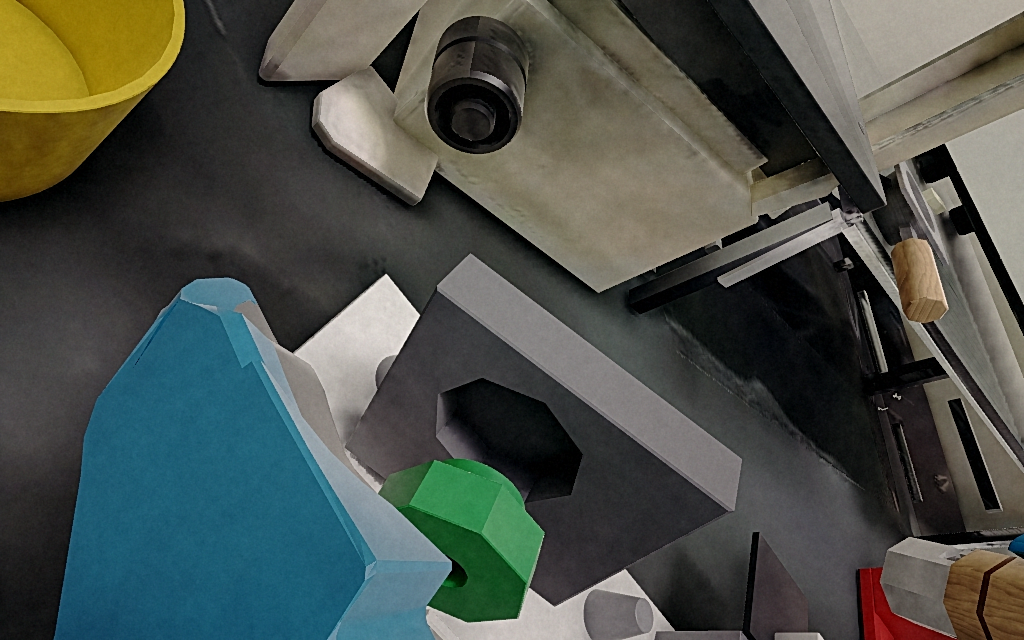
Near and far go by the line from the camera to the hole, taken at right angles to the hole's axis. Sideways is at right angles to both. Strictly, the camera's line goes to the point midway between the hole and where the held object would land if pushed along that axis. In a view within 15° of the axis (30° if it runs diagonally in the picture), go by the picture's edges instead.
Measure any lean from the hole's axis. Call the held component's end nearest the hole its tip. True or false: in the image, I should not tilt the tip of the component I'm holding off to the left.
True

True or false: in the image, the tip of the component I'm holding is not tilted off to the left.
False

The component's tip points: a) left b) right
a
